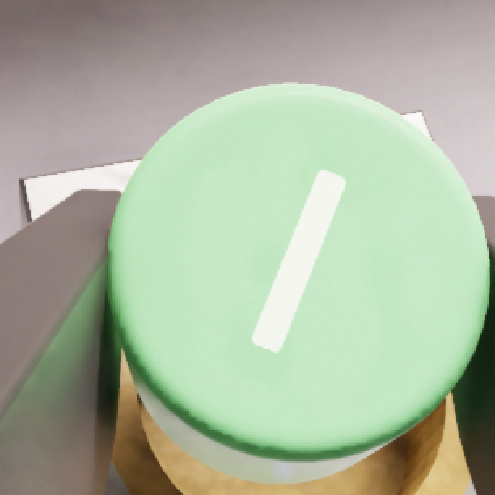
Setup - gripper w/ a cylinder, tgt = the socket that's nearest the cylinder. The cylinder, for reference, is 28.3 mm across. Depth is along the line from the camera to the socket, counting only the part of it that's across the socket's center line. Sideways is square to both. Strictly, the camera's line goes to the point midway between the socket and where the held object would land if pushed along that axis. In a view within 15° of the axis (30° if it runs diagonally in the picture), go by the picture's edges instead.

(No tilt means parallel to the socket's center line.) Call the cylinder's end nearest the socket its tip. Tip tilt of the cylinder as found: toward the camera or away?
As found, the tip is tilted 12° away from the camera.

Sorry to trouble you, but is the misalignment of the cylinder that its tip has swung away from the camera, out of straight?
Yes

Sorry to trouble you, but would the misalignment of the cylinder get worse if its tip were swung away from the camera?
Yes

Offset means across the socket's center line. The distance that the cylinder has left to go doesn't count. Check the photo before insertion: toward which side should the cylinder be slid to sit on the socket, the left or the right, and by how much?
The right, 4 mm

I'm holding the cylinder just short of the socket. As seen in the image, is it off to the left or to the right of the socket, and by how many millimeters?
To the left, 4 mm

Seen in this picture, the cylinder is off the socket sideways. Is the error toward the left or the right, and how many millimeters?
Toward the left, 4 mm
